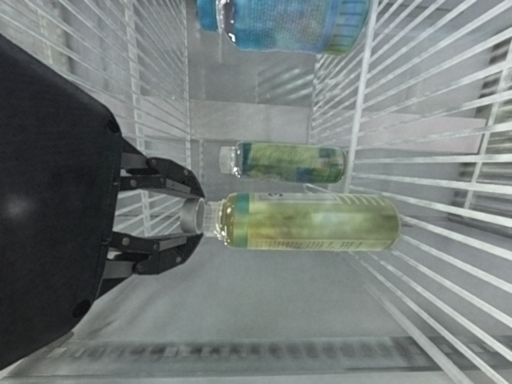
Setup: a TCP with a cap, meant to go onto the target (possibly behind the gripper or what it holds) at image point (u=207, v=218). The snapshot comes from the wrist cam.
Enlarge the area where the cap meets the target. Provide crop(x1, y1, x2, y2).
crop(150, 180, 250, 280)
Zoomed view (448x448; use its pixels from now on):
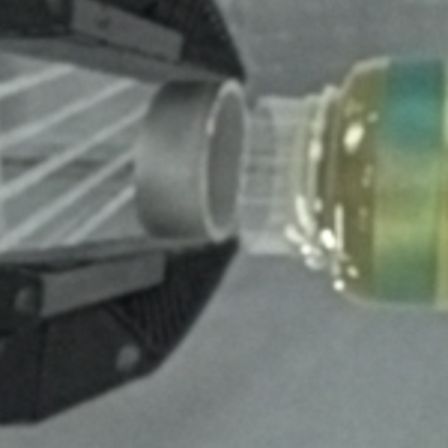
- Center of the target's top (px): (258, 172)
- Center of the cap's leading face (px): (228, 159)
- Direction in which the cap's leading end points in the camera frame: [1.00, 0.04, 0.08]
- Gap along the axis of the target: 13 mm
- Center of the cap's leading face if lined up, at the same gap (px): (200, 171)
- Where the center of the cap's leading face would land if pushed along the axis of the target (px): (279, 161)

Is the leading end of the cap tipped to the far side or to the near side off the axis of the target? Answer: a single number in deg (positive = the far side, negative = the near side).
+1

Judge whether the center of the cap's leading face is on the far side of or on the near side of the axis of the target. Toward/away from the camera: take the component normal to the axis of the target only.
Far side

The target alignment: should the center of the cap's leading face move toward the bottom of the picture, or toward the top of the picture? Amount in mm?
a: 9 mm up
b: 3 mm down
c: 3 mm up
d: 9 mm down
b

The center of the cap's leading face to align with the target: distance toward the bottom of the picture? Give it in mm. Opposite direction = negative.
+3

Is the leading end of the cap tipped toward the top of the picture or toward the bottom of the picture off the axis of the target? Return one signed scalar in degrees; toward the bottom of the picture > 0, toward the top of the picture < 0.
0
